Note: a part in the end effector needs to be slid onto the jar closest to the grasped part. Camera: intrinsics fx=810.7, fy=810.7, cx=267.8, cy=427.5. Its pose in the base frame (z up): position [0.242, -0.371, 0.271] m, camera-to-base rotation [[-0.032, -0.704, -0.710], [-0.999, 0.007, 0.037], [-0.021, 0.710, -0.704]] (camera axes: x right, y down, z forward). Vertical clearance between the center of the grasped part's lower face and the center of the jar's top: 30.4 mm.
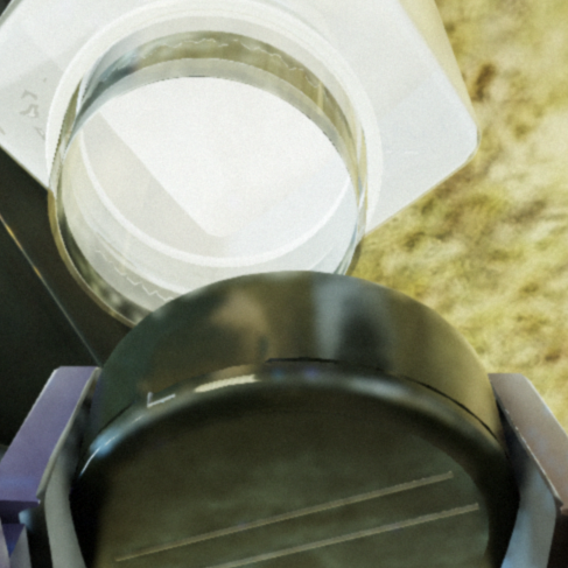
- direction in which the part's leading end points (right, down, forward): [0.01, -0.71, 0.70]
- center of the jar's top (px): (207, 227)

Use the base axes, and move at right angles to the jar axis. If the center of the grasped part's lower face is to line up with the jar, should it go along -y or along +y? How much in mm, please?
+y, 12.8 mm

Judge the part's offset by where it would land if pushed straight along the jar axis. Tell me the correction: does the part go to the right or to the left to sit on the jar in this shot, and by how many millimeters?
To the left, 14.1 millimeters
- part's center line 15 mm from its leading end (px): (293, 518)
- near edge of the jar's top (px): (210, 64)

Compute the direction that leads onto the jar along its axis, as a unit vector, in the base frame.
[0.00, 0.00, -1.00]
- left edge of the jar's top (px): (46, 216)

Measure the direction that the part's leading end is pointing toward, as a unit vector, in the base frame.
[0.00, 0.01, -1.00]

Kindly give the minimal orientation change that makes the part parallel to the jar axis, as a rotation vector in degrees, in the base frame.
[0, 0, 0]
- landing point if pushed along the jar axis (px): (292, 301)
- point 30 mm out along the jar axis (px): (190, 354)

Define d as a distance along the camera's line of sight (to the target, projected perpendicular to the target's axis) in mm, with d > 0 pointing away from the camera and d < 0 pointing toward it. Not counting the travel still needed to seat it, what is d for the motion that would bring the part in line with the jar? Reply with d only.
-12.8
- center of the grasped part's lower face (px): (292, 433)

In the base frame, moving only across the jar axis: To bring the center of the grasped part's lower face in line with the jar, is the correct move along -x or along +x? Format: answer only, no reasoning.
+x
